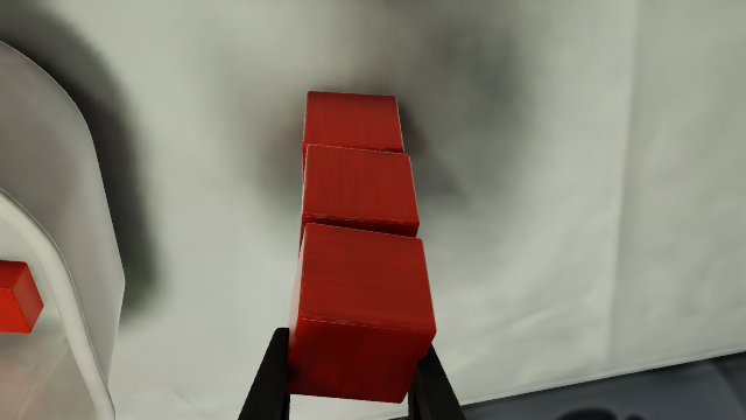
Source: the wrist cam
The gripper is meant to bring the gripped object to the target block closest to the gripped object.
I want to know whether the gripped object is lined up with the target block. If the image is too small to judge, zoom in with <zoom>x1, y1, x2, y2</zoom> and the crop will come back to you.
<zoom>280, 170, 530, 420</zoom>
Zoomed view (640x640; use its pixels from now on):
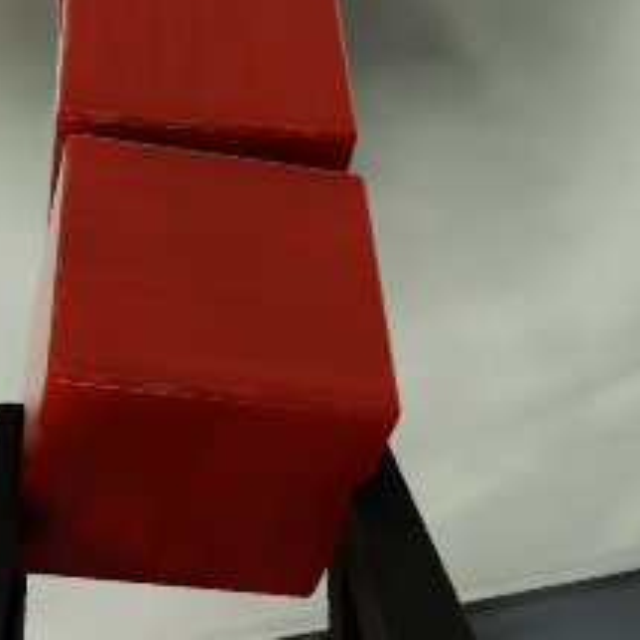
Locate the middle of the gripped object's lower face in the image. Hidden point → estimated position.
[189, 254]
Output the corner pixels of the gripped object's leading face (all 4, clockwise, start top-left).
[67, 127], [368, 170], [293, 361], [27, 330]
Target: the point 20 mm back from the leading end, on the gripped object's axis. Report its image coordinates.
[192, 403]
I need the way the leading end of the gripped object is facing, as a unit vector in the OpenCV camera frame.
[-0.04, -0.65, 0.76]
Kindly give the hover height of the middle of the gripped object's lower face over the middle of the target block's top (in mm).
3
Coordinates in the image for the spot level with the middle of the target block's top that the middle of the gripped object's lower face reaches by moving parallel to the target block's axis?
[189, 236]
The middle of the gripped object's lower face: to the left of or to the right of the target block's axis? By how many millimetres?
0 mm
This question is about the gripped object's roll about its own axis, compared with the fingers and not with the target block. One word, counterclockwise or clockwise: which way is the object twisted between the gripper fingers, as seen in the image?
clockwise
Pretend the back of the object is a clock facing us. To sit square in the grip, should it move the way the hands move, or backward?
It should move backward, 10°.
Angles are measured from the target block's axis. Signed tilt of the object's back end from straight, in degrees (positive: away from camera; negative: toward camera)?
-3°
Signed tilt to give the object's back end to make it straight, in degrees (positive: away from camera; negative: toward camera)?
+3°
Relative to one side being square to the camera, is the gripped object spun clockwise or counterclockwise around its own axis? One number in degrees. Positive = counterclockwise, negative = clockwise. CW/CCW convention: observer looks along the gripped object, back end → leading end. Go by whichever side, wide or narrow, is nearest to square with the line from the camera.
-12
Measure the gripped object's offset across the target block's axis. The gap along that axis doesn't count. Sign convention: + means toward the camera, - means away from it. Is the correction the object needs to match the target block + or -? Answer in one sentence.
The correction is +.
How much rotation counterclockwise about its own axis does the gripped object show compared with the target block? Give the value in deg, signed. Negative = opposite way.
-4
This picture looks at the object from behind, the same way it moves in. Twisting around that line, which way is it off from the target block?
Clockwise.
